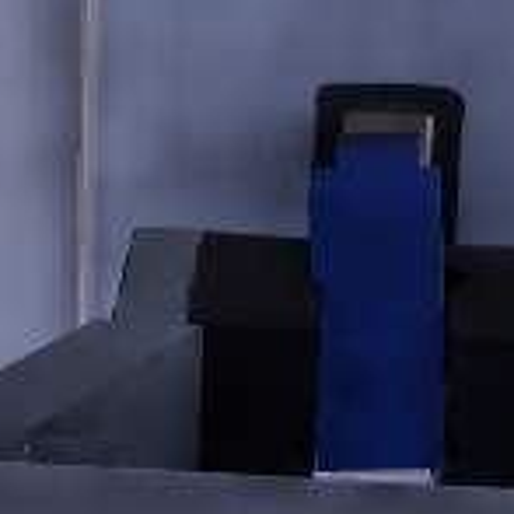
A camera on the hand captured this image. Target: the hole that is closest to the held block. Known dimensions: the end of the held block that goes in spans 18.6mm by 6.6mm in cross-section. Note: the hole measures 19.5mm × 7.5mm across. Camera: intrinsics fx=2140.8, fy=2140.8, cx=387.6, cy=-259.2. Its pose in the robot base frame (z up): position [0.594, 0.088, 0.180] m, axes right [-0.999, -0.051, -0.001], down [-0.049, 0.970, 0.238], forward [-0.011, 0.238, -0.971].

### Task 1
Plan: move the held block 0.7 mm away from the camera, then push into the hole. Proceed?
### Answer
Not yet. Twist the held block 5 deg clockwise, as seen from its tail end. Then make that move, and push it straight in.
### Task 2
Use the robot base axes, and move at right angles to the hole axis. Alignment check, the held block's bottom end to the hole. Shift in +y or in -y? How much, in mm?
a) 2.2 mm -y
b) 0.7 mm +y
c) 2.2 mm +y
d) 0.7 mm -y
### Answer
b
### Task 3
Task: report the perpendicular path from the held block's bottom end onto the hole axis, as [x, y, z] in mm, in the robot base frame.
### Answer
[-0.2, 0.7, 0.0]
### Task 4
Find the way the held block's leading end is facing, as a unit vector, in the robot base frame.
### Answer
[0.00, -0.01, -1.00]
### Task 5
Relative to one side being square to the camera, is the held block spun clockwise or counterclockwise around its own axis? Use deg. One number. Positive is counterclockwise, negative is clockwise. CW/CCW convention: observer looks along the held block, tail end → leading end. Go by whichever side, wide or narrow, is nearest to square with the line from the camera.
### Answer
2
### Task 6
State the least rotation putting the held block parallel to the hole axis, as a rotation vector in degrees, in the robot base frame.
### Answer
[1, 0, 0]
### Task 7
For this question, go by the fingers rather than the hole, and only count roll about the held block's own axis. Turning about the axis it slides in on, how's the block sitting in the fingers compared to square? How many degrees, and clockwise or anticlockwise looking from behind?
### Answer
5 degrees anticlockwise
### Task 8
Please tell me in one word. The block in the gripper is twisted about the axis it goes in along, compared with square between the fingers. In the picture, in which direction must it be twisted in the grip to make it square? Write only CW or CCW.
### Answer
CW
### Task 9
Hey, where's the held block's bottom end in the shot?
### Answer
[381, 236]
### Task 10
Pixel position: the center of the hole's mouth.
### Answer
[383, 220]
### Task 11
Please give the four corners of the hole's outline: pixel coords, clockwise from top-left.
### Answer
[343, 110], [434, 114], [421, 327], [333, 323]
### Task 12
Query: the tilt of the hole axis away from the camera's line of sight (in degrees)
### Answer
26
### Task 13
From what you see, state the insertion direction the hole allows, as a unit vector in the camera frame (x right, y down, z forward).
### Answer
[0.00, -0.24, 0.97]
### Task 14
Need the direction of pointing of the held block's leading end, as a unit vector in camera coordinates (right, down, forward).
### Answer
[0.00, -0.25, 0.97]
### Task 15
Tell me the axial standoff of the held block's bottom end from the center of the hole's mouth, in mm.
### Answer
4.3
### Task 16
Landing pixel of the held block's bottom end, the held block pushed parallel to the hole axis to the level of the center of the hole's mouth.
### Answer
[381, 212]
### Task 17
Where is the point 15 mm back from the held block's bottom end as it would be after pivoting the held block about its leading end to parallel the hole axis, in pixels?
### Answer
[380, 328]
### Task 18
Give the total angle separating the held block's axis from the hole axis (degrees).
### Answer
1
